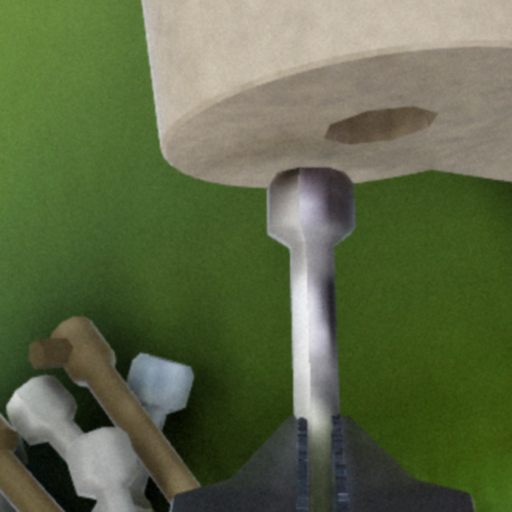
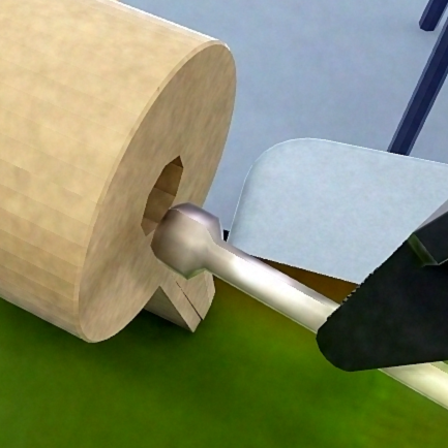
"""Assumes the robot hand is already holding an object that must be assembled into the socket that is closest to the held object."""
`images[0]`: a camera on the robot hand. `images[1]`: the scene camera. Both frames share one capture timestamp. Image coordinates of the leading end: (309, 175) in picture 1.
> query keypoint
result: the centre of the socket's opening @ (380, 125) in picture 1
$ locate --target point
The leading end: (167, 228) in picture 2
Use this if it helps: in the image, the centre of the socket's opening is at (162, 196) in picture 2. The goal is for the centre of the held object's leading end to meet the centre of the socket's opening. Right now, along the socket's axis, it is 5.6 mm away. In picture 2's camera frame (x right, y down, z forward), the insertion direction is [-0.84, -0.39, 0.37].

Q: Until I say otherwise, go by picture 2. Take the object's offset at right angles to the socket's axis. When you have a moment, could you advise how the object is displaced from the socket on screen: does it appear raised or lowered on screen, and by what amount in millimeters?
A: Lowered, 4.6 mm
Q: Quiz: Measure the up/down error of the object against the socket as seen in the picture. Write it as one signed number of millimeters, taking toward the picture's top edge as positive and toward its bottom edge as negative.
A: -4.6 mm
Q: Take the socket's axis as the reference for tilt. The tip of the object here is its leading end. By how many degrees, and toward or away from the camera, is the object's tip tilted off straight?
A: 5.2 degrees, away from the camera.
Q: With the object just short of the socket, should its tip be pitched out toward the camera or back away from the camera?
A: Out toward the camera
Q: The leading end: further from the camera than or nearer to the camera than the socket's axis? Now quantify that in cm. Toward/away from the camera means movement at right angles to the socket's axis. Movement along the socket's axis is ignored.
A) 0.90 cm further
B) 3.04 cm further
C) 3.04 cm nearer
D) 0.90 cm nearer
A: D
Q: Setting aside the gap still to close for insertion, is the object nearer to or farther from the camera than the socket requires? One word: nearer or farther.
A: nearer
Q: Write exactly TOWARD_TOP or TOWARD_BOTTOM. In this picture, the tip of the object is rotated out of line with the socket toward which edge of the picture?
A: TOWARD_TOP
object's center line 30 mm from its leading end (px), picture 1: (317, 419)
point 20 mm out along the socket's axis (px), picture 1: (406, 279)
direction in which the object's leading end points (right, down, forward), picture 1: [-0.03, -0.96, 0.27]
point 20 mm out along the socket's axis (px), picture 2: (269, 243)
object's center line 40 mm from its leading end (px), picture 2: (391, 355)
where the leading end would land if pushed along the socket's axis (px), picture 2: (136, 214)
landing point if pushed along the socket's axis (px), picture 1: (302, 133)
